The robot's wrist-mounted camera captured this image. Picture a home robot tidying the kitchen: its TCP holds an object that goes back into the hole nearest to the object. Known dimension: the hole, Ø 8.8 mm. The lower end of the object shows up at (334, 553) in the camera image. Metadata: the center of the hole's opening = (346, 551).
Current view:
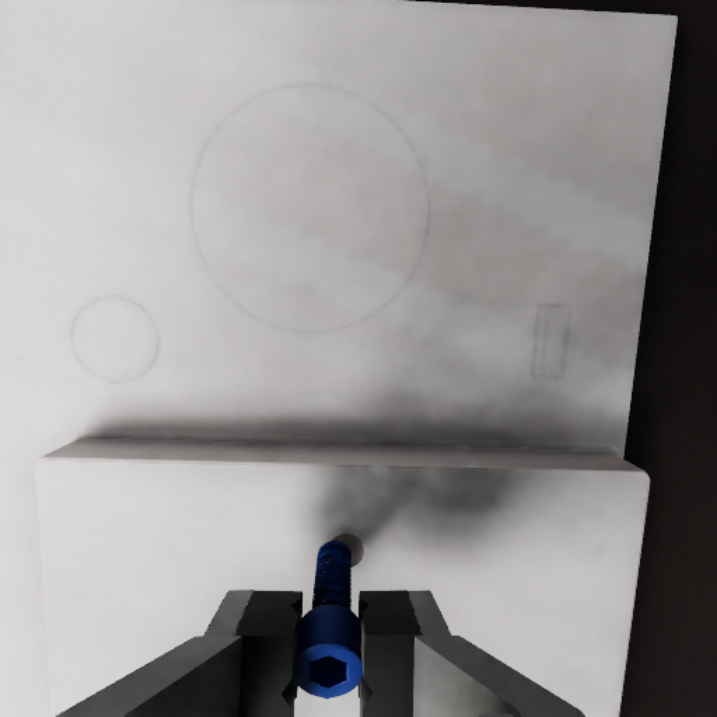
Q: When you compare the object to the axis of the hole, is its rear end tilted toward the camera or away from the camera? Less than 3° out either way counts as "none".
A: away
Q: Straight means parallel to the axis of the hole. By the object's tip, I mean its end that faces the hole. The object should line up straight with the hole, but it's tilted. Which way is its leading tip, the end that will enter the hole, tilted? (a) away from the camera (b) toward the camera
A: b
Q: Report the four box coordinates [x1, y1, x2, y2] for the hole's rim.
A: [327, 534, 364, 568]
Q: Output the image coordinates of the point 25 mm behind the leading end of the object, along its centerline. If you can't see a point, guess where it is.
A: (328, 653)
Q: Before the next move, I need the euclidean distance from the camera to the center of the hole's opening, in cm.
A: 10.8 cm
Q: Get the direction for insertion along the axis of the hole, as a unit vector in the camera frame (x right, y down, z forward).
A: [-0.02, -0.12, 0.99]
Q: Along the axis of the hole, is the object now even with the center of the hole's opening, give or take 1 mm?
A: yes
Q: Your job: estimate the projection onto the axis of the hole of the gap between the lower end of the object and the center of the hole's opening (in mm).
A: 1 mm
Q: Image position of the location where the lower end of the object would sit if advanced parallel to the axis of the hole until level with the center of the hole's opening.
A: (334, 550)
